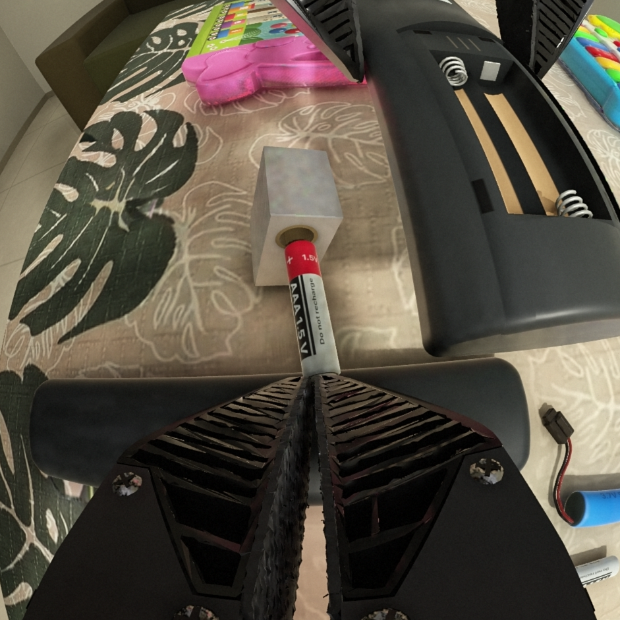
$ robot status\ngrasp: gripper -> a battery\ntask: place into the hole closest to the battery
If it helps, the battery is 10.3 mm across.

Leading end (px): (299, 246)
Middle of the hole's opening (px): (296, 237)
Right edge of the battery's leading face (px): (314, 244)
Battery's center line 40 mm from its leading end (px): (319, 362)
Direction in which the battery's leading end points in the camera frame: [-0.16, -0.90, 0.41]
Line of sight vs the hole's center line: 55°
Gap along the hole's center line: 1.8 mm
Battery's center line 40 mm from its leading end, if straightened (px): (317, 365)
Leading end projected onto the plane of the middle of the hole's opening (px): (298, 241)
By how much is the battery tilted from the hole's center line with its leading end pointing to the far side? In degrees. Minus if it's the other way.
4
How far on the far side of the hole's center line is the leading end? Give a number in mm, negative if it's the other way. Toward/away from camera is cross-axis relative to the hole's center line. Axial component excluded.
2.5
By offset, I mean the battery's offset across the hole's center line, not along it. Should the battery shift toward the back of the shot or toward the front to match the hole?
Toward the front
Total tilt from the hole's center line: 4°
